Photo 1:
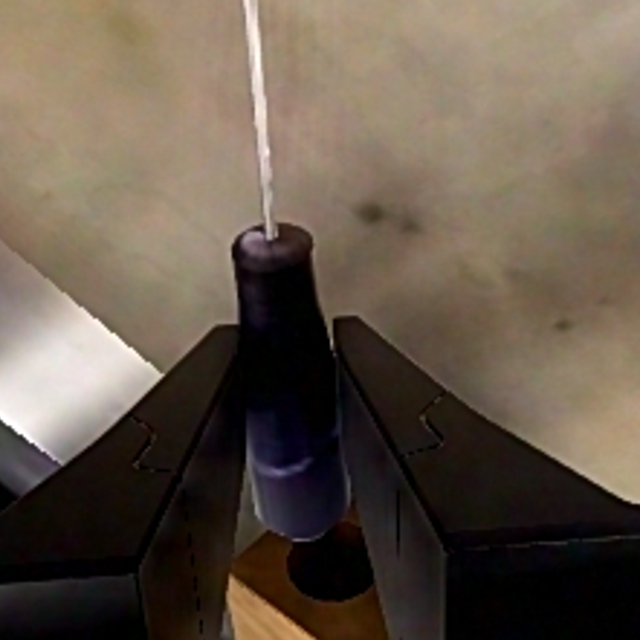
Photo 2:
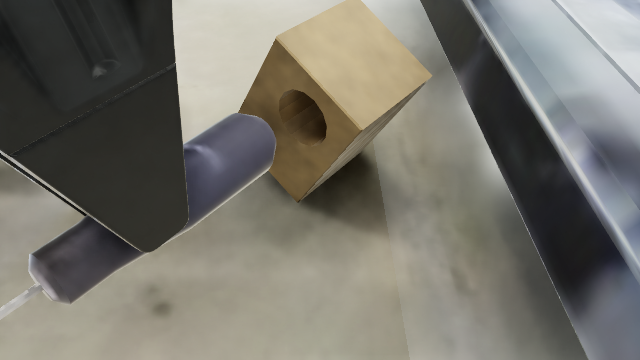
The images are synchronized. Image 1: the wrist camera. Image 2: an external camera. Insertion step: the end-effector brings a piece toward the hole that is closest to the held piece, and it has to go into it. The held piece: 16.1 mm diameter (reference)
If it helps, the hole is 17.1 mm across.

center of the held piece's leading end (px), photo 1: [304, 518]
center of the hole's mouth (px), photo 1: [334, 560]
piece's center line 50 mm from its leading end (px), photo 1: [277, 278]
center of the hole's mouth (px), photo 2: [302, 118]
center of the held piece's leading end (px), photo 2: [261, 133]
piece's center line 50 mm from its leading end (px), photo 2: [78, 260]
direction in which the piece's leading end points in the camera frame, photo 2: [0.63, -0.53, 0.57]
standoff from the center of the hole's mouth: 17.6 mm
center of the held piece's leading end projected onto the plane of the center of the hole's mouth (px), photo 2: [308, 102]
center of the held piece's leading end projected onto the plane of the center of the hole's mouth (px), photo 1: [314, 586]
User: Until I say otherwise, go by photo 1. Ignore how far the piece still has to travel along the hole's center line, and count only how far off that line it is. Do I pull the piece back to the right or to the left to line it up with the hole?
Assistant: right
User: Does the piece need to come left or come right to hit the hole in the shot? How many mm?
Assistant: Right, 4.1 mm
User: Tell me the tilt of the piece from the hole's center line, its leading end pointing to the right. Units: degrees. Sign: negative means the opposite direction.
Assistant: -1
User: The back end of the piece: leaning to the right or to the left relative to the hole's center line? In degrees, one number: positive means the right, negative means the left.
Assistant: 1
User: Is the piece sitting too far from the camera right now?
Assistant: No
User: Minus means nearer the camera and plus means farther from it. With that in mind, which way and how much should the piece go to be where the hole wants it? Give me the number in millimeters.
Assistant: +4.9 mm
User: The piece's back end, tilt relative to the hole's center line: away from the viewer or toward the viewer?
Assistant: away
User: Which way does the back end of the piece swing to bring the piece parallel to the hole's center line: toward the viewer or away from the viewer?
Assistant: toward
